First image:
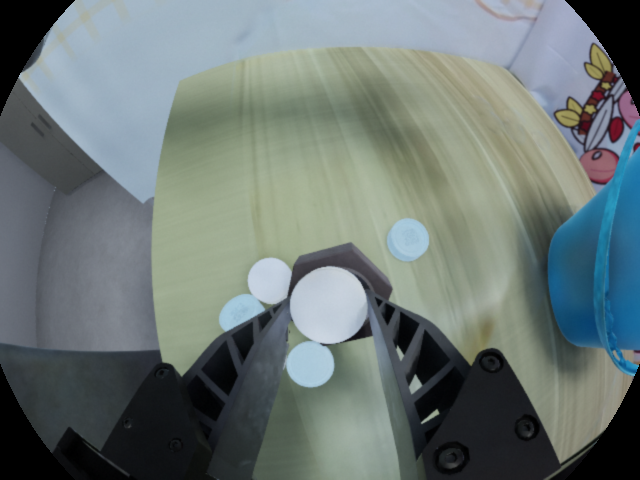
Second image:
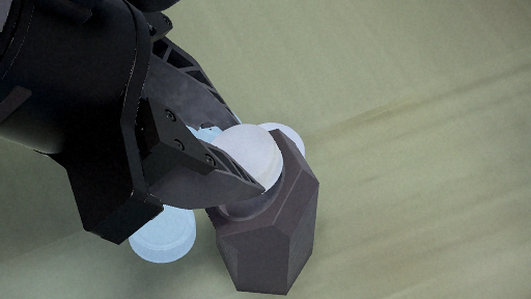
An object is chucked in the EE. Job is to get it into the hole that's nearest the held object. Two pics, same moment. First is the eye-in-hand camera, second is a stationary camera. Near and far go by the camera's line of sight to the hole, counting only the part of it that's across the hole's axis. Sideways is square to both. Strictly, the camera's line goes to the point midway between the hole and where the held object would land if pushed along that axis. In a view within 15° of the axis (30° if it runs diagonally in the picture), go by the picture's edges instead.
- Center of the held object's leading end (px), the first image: (330, 301)
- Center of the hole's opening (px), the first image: (336, 303)
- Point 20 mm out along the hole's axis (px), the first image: (334, 326)
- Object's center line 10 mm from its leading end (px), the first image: (328, 307)
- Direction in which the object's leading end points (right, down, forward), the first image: [0.12, 0.04, 0.99]
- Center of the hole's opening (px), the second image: (248, 181)
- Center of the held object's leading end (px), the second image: (247, 168)
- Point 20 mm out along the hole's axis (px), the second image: (223, 162)
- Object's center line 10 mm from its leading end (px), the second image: (240, 156)
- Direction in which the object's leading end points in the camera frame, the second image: [0.30, 0.55, 0.78]
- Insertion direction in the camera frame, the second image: [0.53, 0.44, 0.73]
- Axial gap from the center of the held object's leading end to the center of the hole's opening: 5 mm
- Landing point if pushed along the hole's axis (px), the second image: (253, 173)
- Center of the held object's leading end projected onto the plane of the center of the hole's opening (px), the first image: (330, 297)
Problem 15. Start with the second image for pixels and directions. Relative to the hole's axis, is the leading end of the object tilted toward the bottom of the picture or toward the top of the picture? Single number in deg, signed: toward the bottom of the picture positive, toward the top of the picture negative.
13
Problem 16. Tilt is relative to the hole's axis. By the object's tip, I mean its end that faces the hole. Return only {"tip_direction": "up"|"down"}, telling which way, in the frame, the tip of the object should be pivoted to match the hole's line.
{"tip_direction": "up"}
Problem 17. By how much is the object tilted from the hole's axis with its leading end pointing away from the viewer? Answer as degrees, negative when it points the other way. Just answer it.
7
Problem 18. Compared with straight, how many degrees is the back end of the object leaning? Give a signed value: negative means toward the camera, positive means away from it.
-7°
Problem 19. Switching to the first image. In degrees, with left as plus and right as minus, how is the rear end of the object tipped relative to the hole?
+2°
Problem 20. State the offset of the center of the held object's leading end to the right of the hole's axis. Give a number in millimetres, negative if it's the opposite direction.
-3
